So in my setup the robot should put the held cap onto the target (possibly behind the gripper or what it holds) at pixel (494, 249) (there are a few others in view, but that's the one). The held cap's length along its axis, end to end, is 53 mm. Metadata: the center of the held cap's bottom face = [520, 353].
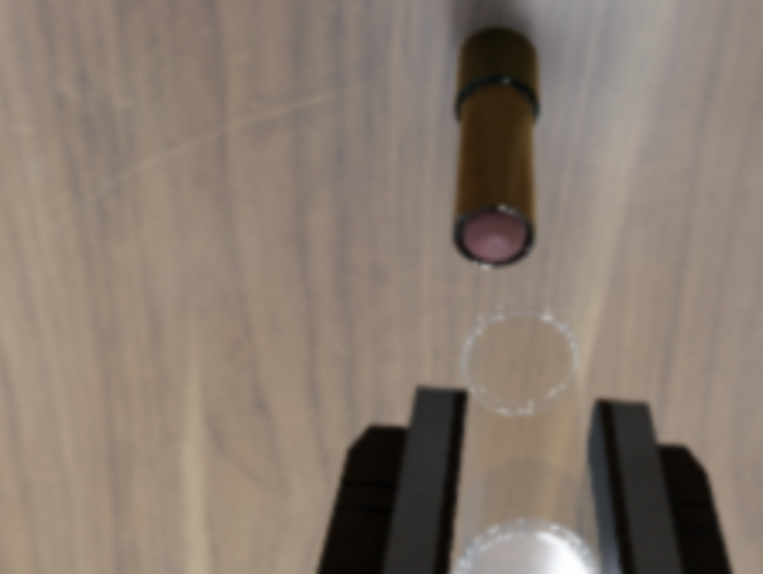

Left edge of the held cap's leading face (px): [462, 354]
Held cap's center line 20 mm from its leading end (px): [522, 425]
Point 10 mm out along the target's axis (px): [493, 290]
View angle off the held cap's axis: 29°
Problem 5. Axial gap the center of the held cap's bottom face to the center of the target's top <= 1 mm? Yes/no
No
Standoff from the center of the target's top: 26.8 mm
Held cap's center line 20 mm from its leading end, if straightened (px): [520, 461]
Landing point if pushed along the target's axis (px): [519, 238]
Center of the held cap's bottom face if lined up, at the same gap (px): [491, 365]
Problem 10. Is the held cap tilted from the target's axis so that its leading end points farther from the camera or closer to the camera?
Farther
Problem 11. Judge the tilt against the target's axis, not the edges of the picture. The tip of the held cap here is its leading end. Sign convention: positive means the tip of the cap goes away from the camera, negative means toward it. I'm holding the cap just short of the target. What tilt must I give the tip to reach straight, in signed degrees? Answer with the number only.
-19
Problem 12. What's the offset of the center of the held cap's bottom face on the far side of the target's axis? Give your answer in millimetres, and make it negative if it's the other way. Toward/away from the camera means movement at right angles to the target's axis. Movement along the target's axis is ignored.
-2.8
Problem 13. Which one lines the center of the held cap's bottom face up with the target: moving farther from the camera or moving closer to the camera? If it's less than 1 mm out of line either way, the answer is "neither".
Farther
